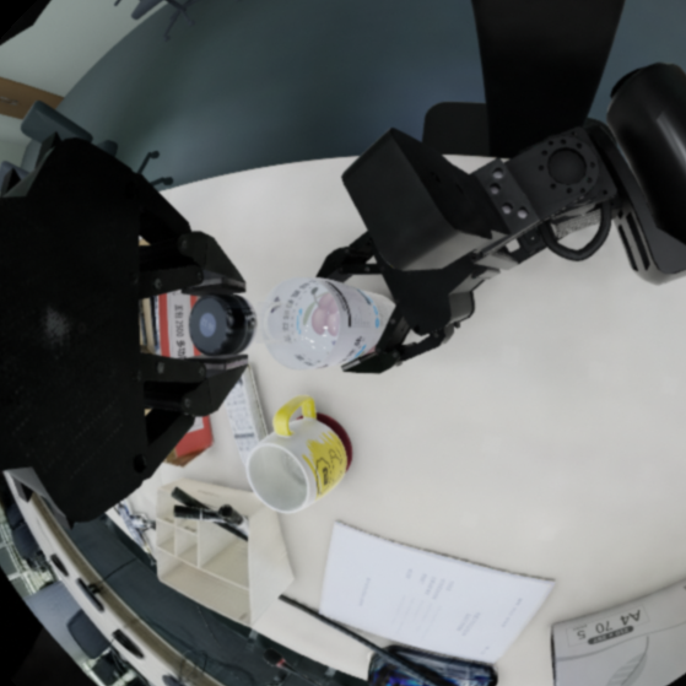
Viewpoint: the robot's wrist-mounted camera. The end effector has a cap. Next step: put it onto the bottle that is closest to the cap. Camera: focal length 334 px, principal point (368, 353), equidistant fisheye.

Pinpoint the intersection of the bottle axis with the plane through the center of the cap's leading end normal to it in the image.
(236, 322)

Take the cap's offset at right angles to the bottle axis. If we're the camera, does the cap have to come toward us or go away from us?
toward us

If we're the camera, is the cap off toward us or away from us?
away from us

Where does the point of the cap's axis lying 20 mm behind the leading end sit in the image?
(207, 324)

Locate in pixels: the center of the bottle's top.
(262, 322)

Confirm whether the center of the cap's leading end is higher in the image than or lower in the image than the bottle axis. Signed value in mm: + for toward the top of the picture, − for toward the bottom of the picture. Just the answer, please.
-0.8

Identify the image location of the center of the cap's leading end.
(233, 324)

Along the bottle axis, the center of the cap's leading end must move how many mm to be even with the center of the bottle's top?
23.2 mm

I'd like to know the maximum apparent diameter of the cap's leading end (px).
60 px

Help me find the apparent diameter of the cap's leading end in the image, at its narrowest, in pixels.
45 px

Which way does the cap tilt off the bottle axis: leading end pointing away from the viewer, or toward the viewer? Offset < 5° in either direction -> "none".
none

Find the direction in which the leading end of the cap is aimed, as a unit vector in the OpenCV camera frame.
[0.29, -0.08, 0.95]

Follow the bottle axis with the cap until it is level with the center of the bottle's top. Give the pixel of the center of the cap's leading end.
(260, 324)
